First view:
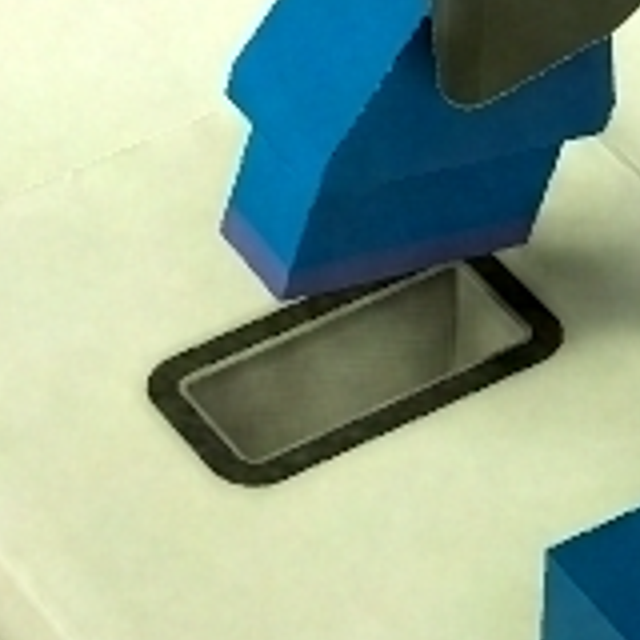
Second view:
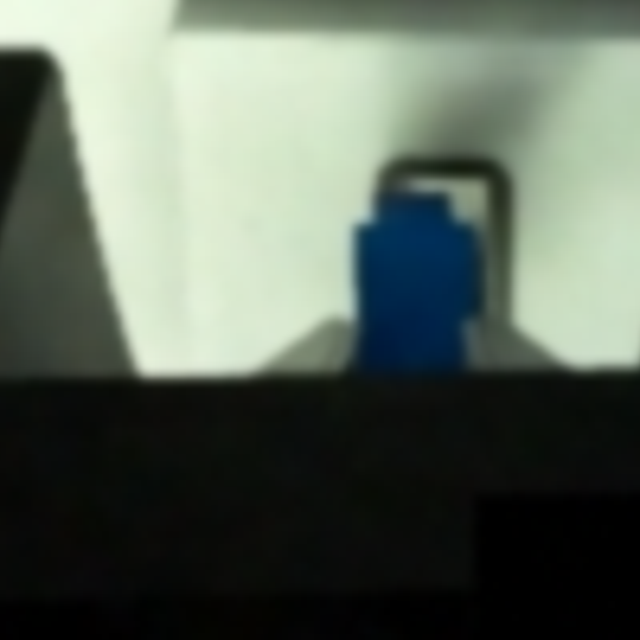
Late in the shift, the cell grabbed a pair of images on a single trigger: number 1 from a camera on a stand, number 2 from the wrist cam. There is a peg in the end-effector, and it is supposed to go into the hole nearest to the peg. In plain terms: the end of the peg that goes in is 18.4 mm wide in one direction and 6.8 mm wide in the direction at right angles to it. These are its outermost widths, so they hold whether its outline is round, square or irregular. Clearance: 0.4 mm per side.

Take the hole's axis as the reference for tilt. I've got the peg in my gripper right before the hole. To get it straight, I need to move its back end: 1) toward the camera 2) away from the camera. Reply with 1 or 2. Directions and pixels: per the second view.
2
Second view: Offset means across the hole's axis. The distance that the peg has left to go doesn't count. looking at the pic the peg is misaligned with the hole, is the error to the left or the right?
to the left
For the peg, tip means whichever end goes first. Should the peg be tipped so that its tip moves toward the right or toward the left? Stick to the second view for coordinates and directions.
Its tip should move toward the right.
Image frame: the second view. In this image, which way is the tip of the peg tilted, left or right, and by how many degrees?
Left, 3 degrees
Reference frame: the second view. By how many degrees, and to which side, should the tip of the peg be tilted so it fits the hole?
3° to the right
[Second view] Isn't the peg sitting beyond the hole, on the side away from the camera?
No
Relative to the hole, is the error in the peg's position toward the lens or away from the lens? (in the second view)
Toward the lens
